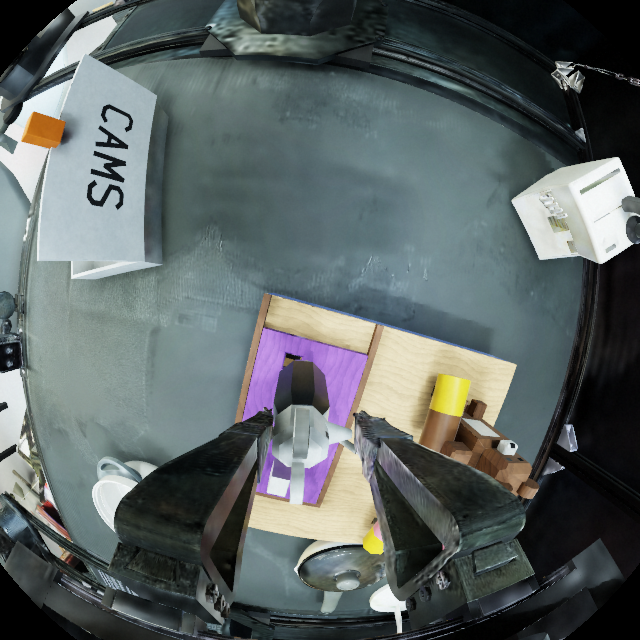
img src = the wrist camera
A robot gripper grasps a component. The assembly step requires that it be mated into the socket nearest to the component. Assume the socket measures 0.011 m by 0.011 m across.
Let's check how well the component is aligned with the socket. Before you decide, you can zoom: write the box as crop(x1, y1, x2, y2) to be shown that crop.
crop(260, 340, 360, 440)
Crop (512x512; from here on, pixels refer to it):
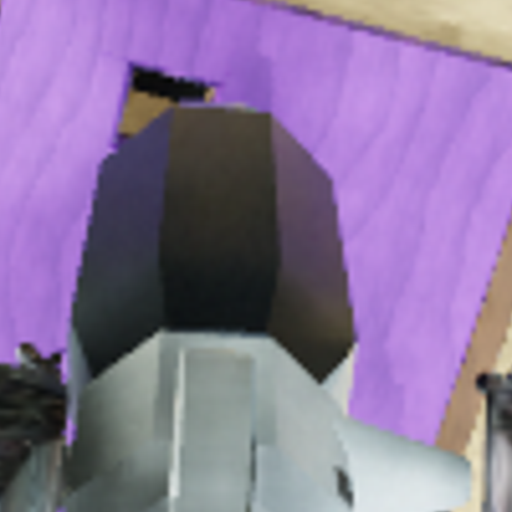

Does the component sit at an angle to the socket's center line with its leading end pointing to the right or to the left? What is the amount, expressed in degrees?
Left, 1°

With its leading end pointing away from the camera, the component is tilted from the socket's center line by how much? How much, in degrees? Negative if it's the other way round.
-8

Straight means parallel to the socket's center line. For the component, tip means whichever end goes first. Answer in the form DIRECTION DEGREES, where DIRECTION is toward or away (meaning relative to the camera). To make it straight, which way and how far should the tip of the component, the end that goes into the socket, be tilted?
away 8

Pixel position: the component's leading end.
[216, 127]

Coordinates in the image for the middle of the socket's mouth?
[164, 117]

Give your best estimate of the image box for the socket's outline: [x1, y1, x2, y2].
[110, 64, 218, 170]

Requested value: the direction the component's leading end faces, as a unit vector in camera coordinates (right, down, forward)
[-0.05, -0.25, 0.97]

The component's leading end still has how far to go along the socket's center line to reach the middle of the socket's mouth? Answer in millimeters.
Unclear from this far: about 0 to 12 mm. A closer look would help.
